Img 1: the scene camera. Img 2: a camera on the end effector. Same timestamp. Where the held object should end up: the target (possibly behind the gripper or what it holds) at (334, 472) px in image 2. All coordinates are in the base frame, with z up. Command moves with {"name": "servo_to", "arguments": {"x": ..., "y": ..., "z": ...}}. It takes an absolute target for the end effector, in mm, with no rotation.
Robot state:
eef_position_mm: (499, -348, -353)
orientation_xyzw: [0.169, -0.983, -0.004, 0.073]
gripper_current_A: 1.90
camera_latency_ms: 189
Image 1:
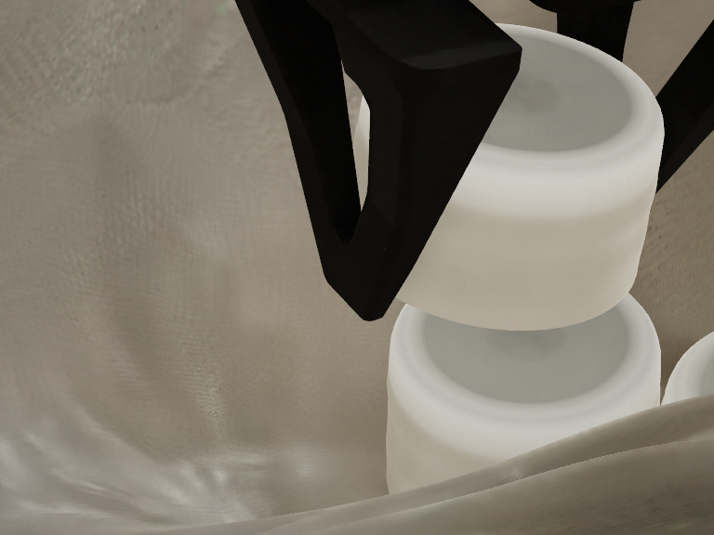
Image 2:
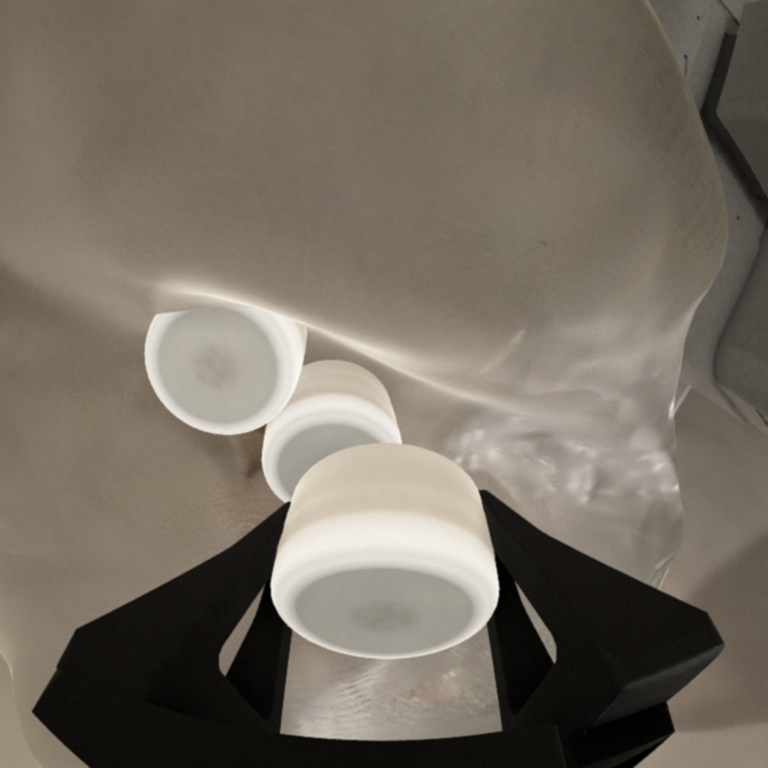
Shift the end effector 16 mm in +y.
{"name": "servo_to", "arguments": {"x": 499, "y": -332, "z": -353}}
